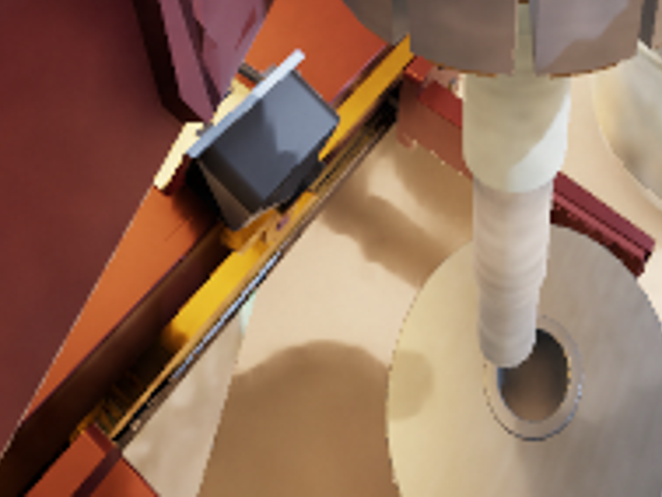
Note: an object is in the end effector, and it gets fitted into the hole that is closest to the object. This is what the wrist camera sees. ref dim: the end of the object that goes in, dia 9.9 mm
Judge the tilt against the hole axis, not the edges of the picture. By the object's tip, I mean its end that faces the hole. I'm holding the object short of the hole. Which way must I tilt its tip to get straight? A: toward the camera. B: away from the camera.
B

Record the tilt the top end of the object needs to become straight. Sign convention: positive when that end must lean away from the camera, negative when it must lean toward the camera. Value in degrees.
-7°

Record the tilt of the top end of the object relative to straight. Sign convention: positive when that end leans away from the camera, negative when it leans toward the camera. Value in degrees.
7°

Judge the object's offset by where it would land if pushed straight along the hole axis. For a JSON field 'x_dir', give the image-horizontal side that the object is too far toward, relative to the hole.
left

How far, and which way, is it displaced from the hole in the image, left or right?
5.3 mm left

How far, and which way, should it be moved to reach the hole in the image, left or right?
5.3 mm right

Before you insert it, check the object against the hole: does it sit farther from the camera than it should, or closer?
Closer

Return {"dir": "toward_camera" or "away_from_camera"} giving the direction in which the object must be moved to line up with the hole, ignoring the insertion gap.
{"dir": "away_from_camera"}
